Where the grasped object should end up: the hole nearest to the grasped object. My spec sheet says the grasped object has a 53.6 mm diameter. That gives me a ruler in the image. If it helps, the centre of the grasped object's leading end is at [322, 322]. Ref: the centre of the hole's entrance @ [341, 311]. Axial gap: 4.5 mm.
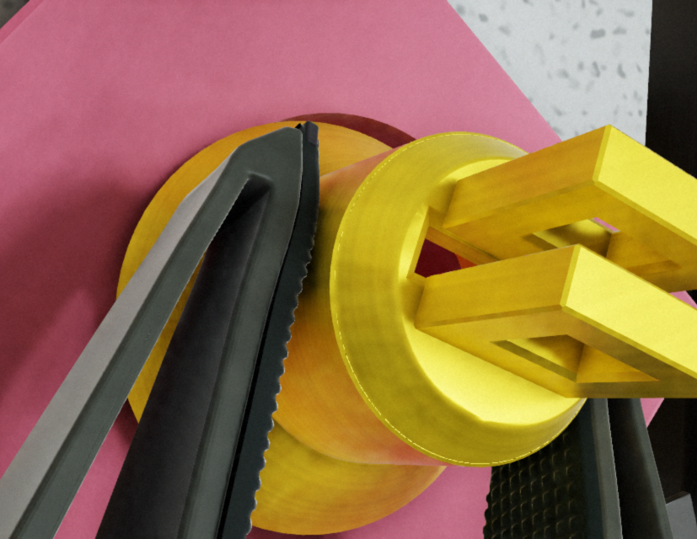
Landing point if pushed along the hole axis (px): [307, 320]
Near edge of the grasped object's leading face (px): [115, 295]
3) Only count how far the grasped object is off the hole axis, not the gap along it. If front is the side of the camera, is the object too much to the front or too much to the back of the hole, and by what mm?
Too much to the front, 5 mm.
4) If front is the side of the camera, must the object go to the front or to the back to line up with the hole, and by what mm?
To the back, 5 mm.
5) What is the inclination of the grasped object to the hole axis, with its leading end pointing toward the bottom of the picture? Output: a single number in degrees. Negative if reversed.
8
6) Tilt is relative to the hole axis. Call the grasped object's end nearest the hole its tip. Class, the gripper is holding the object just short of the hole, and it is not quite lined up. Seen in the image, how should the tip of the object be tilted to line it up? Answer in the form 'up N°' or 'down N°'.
up 8°
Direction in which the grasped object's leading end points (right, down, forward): [-0.48, 0.12, 0.87]
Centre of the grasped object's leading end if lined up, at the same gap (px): [357, 313]
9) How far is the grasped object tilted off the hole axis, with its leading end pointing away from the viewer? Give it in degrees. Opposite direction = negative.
2
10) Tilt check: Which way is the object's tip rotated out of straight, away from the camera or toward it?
The tip is rotated 2° away from the camera.
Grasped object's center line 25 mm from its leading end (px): [422, 305]
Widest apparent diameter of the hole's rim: 398 px
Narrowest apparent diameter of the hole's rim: 353 px
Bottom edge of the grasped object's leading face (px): [304, 534]
